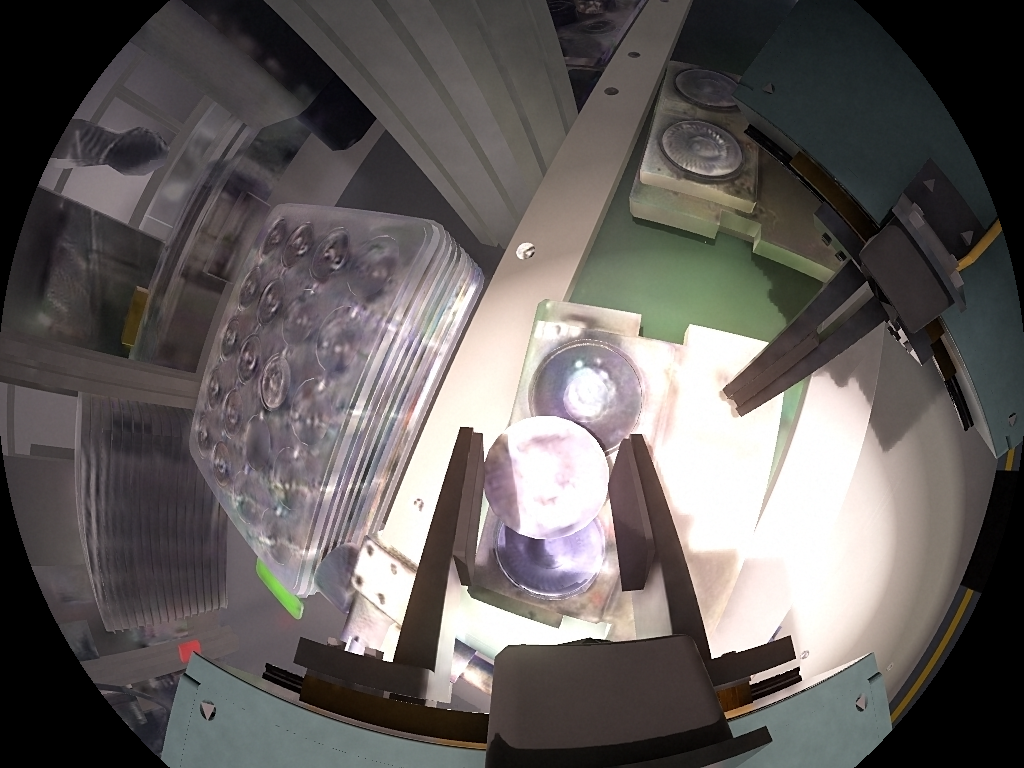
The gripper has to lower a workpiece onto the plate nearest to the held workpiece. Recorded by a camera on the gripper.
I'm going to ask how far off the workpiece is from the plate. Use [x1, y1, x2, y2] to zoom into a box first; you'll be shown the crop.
[350, 268, 850, 768]
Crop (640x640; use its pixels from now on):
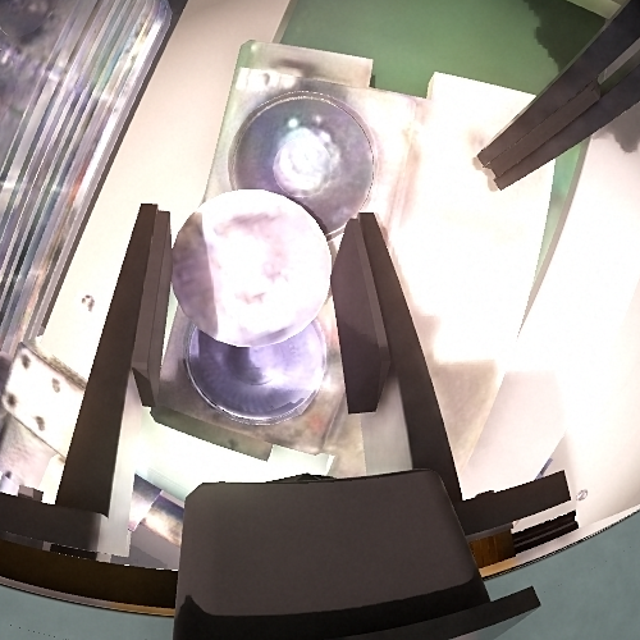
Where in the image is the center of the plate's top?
(281, 267)
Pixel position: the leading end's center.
(251, 265)
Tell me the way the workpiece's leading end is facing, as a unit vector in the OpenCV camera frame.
[0.01, 0.44, 0.90]
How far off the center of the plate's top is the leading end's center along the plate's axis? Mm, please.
Unclear from nearly end-on: about 18 to 34 mm. A side view would settle it.
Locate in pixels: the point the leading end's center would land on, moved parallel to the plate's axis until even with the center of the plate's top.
(266, 258)
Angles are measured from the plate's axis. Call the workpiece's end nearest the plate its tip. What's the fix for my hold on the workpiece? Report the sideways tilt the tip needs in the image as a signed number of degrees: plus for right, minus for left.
16°
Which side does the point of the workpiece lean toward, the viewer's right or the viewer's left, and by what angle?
The viewer's left, 16°
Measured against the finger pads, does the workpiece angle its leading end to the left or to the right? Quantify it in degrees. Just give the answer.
1° right
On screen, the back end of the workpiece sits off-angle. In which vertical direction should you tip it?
Down
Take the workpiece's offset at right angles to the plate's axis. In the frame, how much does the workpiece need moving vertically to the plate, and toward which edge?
2.7 mm, toward the bottom edge
